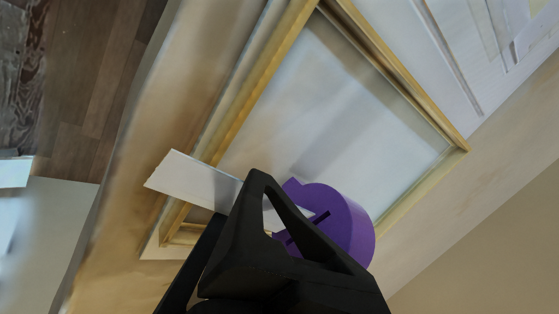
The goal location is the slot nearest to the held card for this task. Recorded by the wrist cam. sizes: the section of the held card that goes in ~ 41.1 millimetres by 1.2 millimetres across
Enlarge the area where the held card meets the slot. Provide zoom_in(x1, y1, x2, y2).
zoom_in(90, 40, 340, 290)
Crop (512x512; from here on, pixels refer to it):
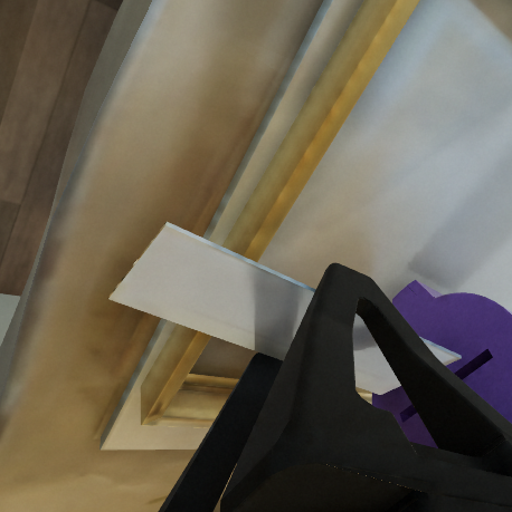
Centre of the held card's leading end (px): (418, 376)
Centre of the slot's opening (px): (443, 386)
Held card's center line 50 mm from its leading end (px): (293, 327)
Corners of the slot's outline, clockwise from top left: (399, 413), (488, 348), (493, 357), (402, 423)
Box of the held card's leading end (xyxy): [380, 355, 462, 395]
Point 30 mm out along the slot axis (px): (389, 368)
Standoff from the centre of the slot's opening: 14.4 mm
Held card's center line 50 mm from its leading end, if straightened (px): (307, 339)
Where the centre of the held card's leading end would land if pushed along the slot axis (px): (442, 385)
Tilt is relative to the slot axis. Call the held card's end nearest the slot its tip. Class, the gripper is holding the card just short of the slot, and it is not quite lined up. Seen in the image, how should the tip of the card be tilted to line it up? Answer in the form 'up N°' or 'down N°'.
up 2°
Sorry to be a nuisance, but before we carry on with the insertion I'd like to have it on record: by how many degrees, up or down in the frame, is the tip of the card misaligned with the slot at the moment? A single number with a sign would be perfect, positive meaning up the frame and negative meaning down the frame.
-2°
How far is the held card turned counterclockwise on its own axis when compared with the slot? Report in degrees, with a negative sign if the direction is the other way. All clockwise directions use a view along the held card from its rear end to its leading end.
-17
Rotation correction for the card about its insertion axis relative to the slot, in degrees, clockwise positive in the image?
-17
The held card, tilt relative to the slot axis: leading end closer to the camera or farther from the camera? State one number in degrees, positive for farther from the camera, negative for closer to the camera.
-11
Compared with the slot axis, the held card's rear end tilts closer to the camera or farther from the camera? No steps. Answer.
Farther
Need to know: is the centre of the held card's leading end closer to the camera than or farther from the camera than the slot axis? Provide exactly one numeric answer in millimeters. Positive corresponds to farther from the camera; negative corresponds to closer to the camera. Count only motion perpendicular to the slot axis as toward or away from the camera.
0.7
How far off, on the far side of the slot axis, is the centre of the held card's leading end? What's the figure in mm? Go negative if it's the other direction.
0.7
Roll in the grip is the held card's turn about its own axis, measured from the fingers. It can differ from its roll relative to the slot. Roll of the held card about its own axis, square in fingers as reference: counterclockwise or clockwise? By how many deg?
Clockwise, 16°
